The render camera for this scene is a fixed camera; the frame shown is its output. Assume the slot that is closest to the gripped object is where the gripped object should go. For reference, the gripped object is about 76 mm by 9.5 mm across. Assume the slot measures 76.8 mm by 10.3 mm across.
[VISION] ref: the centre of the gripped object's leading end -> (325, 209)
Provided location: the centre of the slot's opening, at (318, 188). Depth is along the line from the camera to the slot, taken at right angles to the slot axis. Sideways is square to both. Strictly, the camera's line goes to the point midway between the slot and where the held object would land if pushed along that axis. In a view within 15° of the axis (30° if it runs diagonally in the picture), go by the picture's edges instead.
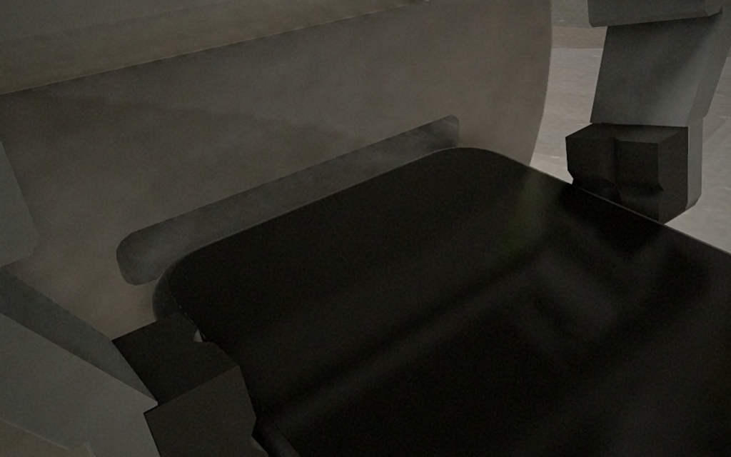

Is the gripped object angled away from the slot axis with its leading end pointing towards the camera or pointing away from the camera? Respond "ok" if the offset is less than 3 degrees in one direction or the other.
ok

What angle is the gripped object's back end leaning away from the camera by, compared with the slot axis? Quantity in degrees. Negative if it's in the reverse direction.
-1

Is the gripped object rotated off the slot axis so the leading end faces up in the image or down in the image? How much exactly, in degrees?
down, 1 degree

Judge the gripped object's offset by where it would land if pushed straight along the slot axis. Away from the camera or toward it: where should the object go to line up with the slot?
Toward it

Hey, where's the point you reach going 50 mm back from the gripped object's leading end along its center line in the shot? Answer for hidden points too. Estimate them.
(537, 357)

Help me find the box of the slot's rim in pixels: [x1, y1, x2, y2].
[121, 117, 459, 279]

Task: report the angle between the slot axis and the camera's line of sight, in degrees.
43 degrees

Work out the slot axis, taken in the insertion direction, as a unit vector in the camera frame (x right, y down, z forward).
[-0.62, -0.43, 0.65]

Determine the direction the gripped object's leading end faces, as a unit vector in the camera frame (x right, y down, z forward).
[-0.62, -0.42, 0.66]

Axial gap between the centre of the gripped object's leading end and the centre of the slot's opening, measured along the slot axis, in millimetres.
2.8 mm

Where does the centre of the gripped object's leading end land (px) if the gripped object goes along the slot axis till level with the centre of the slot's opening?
(317, 203)

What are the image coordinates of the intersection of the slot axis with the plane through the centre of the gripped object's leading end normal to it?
(326, 193)

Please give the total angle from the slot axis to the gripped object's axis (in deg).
1 degree
